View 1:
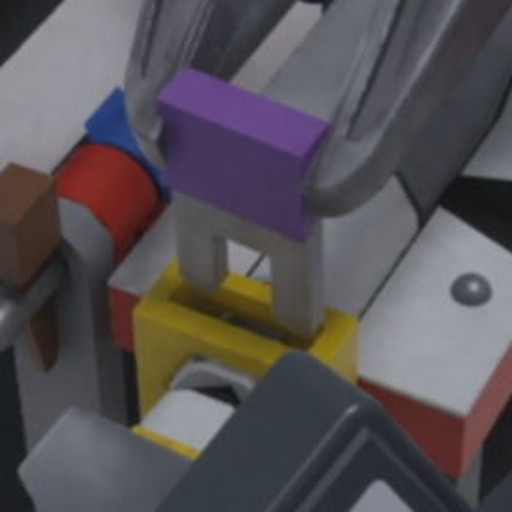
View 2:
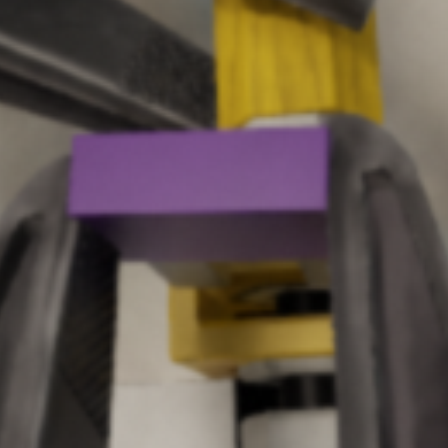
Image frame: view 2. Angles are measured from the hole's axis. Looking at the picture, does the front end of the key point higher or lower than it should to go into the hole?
lower
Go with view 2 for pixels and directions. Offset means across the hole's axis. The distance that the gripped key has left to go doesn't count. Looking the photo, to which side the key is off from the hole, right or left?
Left
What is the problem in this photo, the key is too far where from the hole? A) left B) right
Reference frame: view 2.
A
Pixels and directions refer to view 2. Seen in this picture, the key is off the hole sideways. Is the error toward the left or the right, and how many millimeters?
Toward the left, 2.0 mm
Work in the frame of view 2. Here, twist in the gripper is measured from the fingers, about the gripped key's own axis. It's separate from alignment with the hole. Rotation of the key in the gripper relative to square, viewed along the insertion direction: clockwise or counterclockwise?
Clockwise
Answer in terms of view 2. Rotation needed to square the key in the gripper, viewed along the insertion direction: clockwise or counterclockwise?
Counterclockwise
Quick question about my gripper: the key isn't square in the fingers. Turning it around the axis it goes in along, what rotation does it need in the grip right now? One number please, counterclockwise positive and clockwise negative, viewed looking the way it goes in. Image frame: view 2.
6°
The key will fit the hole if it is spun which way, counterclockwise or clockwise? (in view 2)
counterclockwise
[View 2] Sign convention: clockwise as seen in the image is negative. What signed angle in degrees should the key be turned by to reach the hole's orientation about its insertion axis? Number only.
3
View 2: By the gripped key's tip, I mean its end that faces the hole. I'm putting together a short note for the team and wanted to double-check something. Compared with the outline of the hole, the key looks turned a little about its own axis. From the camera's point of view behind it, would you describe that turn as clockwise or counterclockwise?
Clockwise
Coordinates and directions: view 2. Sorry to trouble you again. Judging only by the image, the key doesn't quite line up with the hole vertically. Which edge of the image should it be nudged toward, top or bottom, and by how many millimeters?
Bottom, 1.7 mm
